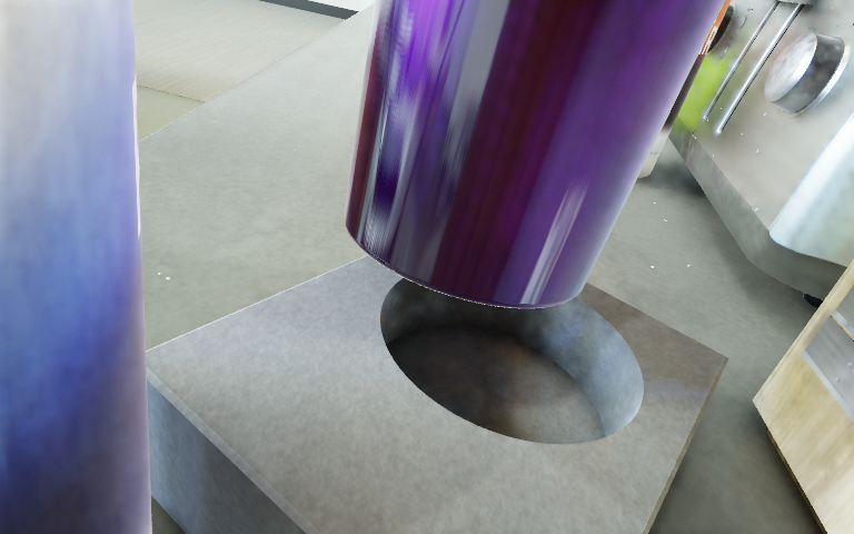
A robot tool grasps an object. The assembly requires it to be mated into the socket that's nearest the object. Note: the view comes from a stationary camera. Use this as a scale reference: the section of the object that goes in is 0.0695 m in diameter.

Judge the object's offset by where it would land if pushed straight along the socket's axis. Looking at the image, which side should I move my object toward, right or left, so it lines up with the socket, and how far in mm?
Right, 20 mm
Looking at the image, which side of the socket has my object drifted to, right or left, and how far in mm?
Left, 20 mm
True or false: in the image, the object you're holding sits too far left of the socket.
True
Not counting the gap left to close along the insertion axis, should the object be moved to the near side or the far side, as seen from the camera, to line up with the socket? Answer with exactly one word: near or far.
near
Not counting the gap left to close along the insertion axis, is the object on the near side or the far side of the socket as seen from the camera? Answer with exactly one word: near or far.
far
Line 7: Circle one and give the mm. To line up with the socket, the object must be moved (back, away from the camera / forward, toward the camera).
Forward, toward the camera, 11 mm
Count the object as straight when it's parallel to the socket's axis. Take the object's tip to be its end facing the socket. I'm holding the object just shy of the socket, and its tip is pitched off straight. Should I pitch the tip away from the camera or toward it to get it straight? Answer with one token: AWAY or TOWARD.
AWAY
